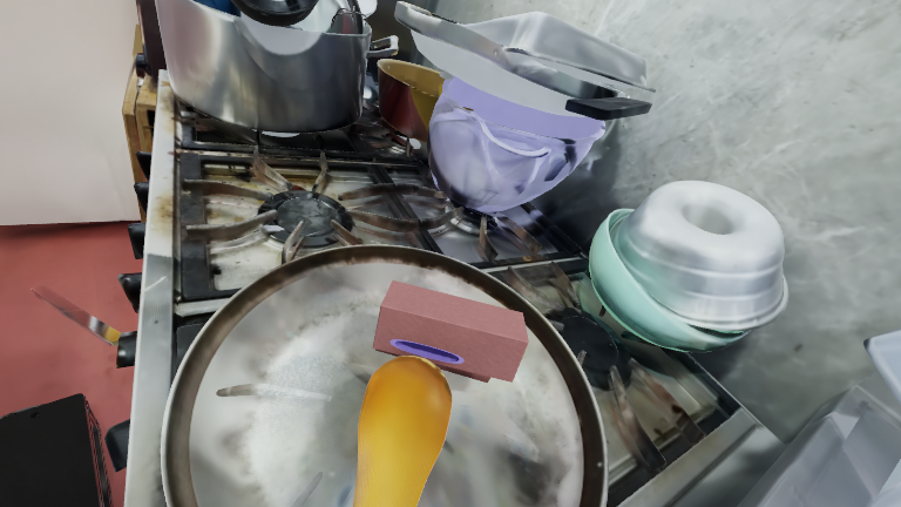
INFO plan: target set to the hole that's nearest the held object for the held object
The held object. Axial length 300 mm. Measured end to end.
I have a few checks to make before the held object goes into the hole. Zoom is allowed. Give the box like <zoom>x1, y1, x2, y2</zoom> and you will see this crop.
<zoom>320, 257, 570, 507</zoom>
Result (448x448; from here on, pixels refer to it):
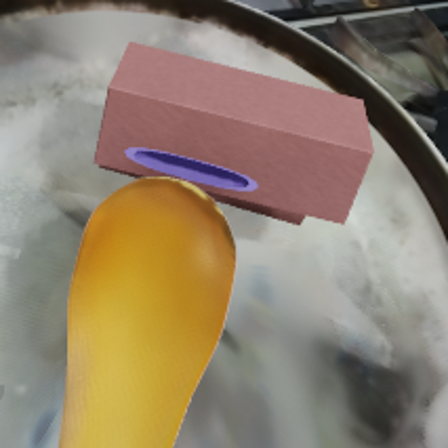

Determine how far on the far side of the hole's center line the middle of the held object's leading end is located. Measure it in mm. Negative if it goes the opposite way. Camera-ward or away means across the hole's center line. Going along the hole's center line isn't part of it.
-2.0

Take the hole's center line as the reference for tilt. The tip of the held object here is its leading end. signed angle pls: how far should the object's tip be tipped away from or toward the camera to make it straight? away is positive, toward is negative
-2°

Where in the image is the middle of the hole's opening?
(191, 169)

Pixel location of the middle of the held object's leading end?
(176, 182)

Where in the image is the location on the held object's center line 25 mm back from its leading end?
(164, 233)

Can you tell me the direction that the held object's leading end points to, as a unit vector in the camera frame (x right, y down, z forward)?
[0.06, -0.35, 0.94]

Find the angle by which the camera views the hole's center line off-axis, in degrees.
38 degrees

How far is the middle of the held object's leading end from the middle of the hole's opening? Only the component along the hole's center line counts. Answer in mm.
10.5 mm

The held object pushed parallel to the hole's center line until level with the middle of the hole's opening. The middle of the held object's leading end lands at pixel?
(181, 162)

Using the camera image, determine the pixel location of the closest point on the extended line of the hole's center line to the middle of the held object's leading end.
(187, 189)

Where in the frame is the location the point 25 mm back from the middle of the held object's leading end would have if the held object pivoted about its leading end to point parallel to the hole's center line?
(164, 235)
